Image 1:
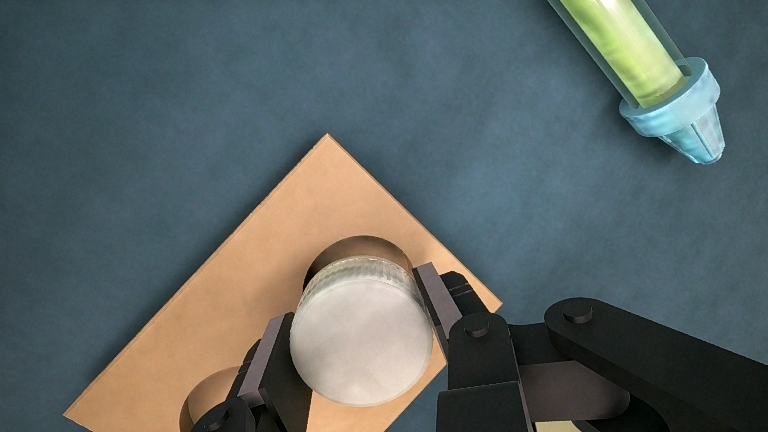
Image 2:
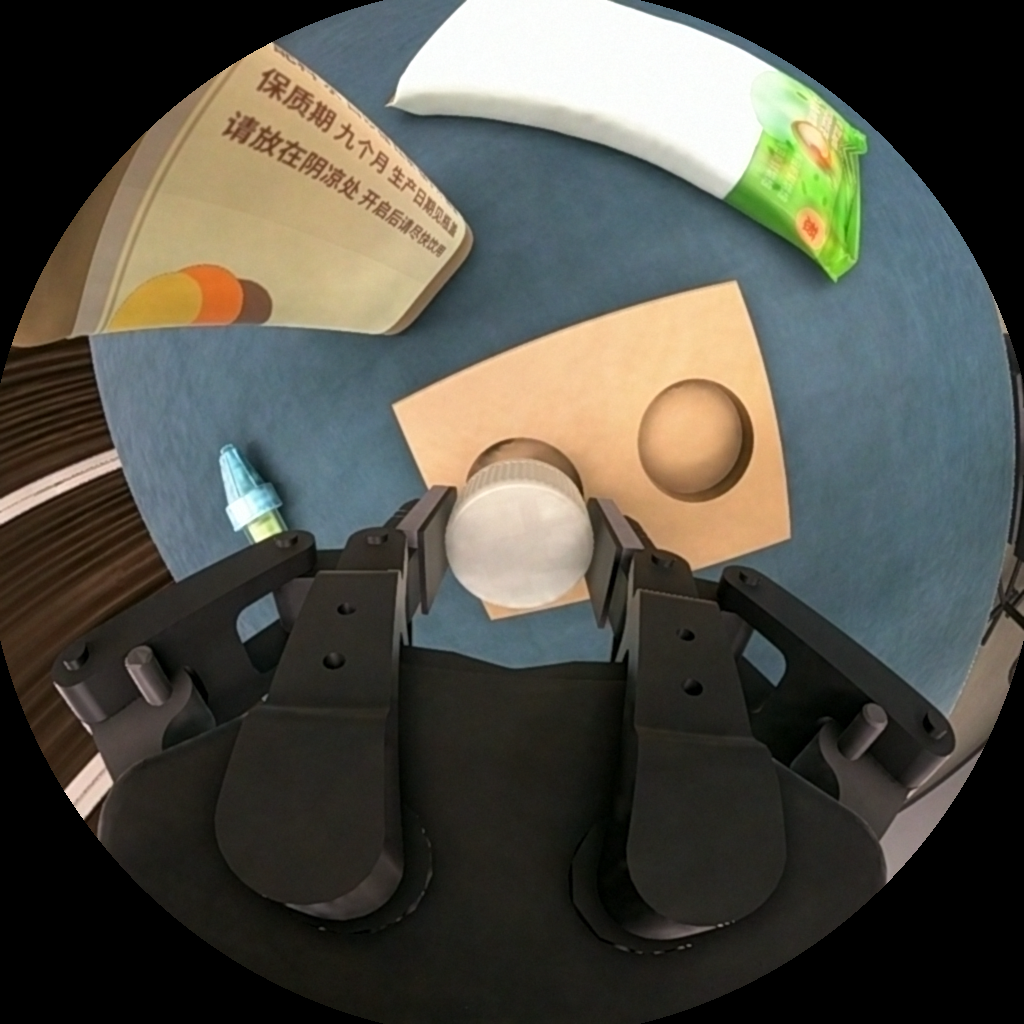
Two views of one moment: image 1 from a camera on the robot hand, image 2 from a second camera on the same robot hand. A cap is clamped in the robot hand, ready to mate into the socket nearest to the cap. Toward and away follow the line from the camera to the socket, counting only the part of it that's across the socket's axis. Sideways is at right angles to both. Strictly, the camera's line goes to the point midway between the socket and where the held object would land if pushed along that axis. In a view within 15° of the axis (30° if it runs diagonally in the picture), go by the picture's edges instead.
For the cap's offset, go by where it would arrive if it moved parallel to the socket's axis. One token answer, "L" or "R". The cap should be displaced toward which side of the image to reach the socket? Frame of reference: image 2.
L
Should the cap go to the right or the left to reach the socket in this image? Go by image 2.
The left
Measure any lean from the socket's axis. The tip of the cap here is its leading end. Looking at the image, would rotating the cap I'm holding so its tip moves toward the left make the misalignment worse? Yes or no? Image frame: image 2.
Yes
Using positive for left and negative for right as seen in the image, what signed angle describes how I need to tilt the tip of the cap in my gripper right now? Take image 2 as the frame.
-9°
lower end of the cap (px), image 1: [362, 315]
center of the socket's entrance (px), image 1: [361, 291]
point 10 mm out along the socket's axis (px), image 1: [365, 302]
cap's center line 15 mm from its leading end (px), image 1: [362, 339]
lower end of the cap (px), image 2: [520, 521]
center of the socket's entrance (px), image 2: [522, 497]
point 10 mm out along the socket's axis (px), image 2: [518, 507]
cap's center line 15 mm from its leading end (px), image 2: [519, 545]
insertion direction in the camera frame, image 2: [0.19, -0.36, 0.91]
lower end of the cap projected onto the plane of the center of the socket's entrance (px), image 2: [529, 500]
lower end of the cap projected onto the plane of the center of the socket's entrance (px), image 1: [354, 292]
